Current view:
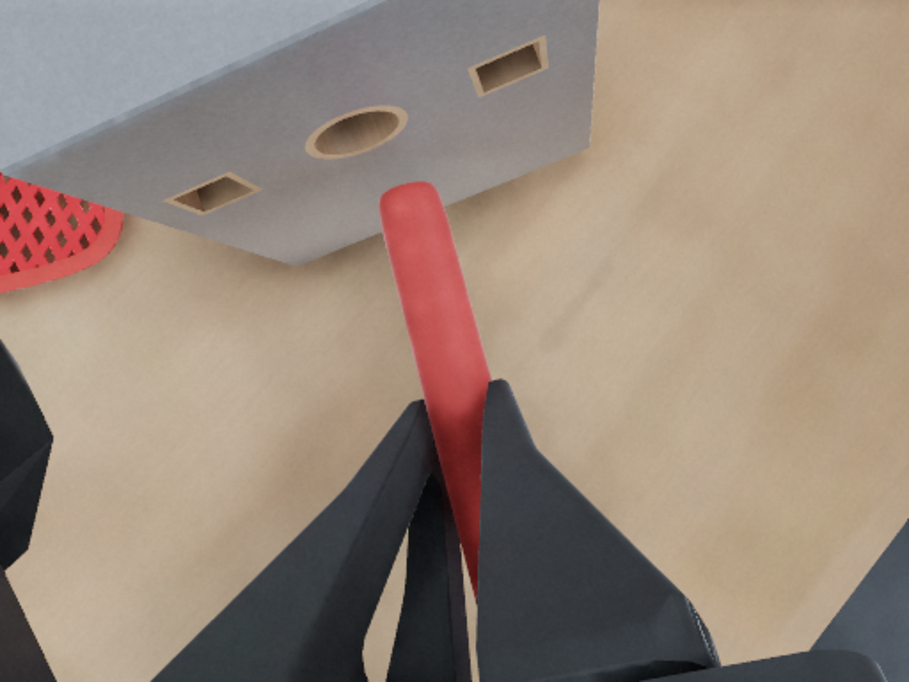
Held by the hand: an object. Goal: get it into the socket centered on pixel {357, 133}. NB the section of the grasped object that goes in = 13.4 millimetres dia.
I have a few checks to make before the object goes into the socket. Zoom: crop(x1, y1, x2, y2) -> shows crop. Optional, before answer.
crop(190, 20, 670, 500)
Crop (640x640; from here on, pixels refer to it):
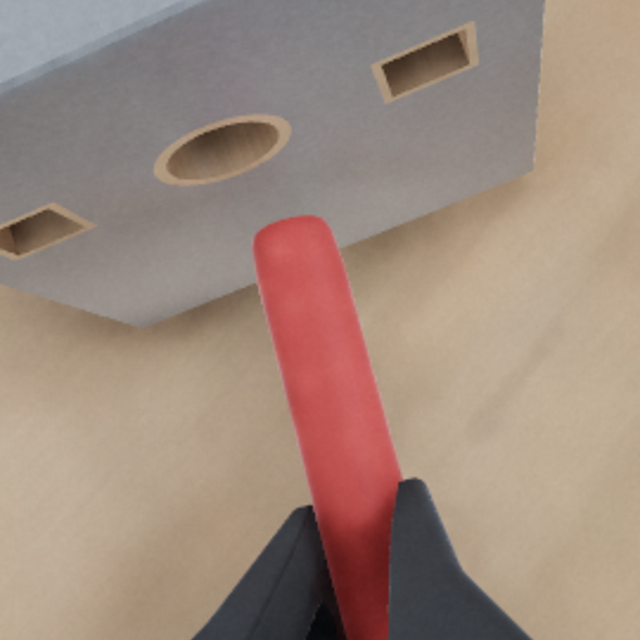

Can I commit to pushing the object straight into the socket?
Not yet. Swing the object's tail end 5° right, pivoting on its leading end. Shift the object 5 mm left and 10 mm closer to the camera. Then push it straight in.

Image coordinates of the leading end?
(288,228)

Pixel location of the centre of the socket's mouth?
(223,151)

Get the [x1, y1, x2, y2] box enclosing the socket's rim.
[166, 121, 278, 179]

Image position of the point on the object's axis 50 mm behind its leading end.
(374,555)

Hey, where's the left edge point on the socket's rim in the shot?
(167,171)

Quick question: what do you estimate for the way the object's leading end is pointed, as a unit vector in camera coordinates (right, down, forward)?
[-0.25, -0.96, 0.09]

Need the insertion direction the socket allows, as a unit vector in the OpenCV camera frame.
[-0.34, -0.94, 0.07]

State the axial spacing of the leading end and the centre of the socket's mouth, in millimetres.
10 mm

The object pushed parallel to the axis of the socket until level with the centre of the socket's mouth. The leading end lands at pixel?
(265,165)

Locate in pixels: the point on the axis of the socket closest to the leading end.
(247,220)
